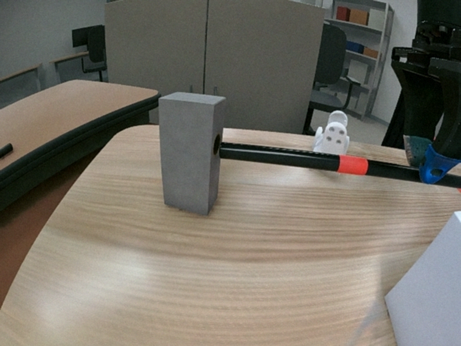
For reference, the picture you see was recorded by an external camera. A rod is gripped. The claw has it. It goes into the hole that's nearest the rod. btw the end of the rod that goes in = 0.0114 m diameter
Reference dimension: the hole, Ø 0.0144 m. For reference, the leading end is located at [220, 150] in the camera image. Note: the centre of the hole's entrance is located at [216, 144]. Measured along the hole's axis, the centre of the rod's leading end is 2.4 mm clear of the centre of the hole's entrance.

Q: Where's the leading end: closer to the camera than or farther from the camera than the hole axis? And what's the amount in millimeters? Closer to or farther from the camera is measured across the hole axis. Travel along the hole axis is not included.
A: Hard to tell from this view: probably between 1.0 mm closer and 10.0 mm farther. I'd look again from closer, or from another side.
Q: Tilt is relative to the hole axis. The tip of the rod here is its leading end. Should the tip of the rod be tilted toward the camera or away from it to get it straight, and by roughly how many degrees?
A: Away from the camera, 2°
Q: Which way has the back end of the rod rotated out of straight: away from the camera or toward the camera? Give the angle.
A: Away from the camera, 2°
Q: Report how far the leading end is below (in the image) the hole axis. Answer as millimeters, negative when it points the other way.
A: 3.3
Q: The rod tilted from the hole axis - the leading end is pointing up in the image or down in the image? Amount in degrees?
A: 5 degrees down
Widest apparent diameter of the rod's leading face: 17 px
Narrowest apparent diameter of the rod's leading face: 3 px
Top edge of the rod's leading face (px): [221, 141]
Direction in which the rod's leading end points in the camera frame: [-0.98, -0.11, 0.15]
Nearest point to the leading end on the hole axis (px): [220, 145]
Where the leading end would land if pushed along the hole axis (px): [216, 149]
